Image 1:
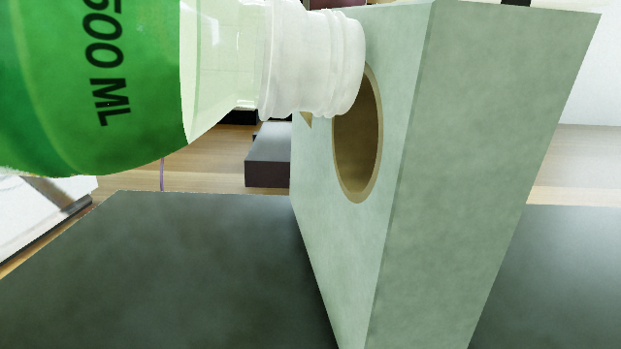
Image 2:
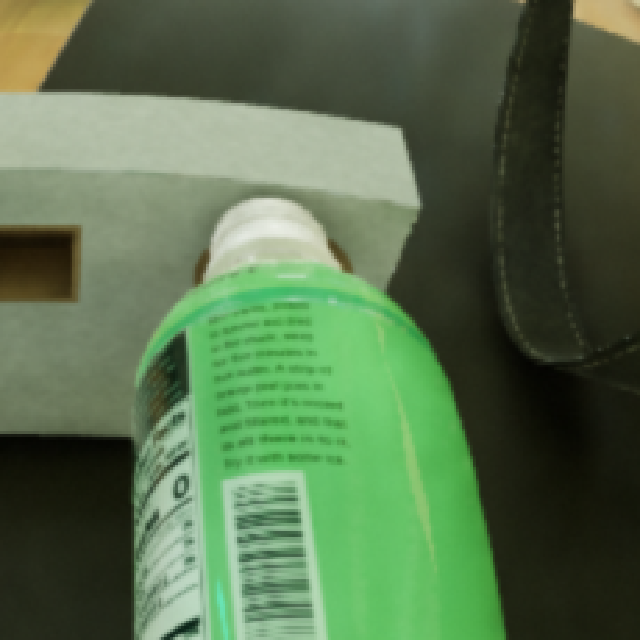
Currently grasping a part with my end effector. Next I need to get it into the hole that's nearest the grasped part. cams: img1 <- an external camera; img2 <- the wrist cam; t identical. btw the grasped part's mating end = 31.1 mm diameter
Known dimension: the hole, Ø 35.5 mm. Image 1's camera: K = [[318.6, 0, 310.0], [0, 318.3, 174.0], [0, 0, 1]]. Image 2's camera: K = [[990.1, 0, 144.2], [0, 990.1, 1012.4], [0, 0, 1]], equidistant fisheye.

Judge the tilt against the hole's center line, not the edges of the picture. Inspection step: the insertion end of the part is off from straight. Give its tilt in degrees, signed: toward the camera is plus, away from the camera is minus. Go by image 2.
-5°
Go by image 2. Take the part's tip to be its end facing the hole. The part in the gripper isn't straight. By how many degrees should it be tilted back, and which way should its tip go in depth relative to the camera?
5°, tip toward the camera
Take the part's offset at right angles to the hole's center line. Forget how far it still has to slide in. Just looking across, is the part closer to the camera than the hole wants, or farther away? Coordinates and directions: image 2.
closer
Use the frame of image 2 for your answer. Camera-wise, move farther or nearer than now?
Farther
